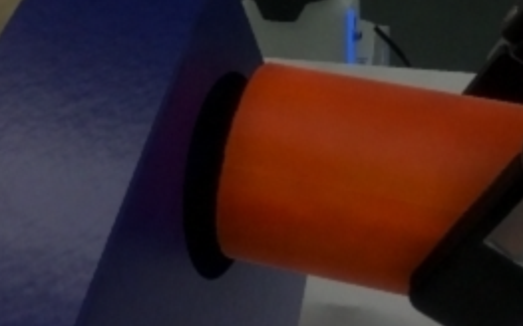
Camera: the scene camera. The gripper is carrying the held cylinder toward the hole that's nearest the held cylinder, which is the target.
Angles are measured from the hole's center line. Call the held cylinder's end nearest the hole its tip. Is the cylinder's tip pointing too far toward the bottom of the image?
No

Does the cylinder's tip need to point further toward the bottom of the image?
Yes

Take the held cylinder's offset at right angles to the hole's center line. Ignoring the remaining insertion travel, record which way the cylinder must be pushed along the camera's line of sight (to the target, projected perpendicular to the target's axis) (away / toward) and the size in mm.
Toward, 3.2 mm

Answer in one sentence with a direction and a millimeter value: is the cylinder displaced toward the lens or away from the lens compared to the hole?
It is displaced 3.2 mm away from the lens.

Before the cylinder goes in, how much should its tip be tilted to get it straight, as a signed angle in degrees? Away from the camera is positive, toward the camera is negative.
+4°

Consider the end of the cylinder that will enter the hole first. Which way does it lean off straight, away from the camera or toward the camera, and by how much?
Toward the camera, 4°

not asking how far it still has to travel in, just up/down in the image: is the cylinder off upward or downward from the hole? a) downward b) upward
b

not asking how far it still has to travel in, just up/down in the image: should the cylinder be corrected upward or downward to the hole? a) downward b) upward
a
